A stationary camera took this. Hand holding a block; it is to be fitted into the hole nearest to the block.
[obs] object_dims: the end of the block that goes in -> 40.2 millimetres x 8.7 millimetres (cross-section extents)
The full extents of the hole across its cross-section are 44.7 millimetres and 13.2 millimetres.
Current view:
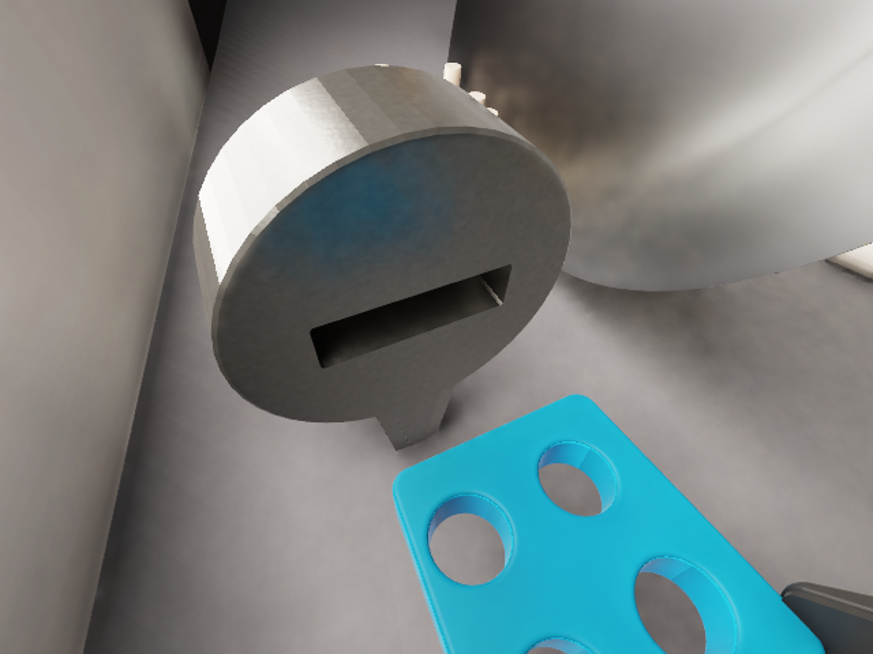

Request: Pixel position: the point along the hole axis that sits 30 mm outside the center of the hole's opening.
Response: (492, 435)

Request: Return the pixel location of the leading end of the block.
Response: (487, 440)

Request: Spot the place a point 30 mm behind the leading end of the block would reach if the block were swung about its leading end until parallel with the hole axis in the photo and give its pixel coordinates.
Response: (599, 627)

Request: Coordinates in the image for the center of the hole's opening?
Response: (419, 315)

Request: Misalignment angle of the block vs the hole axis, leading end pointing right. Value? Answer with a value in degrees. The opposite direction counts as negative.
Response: -2

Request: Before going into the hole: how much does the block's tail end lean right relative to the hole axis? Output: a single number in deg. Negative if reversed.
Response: 2

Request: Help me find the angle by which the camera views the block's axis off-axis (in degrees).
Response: 68°

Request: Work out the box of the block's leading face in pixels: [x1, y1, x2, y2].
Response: [388, 386, 575, 497]

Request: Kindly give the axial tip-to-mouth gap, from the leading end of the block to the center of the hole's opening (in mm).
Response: 29.5 mm

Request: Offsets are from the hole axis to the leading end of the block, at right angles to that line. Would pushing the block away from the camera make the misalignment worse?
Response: Yes

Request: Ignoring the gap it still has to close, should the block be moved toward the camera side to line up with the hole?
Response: Yes

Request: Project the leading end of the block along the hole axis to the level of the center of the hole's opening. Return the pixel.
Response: (417, 323)

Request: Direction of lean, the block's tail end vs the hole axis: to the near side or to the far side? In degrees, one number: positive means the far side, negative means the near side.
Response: -5

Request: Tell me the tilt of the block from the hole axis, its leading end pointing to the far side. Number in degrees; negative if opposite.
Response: 5

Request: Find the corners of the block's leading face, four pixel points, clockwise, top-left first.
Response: (388, 475), (575, 386), (564, 412), (392, 497)

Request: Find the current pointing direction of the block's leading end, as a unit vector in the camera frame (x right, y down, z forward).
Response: [-0.45, -0.64, 0.62]
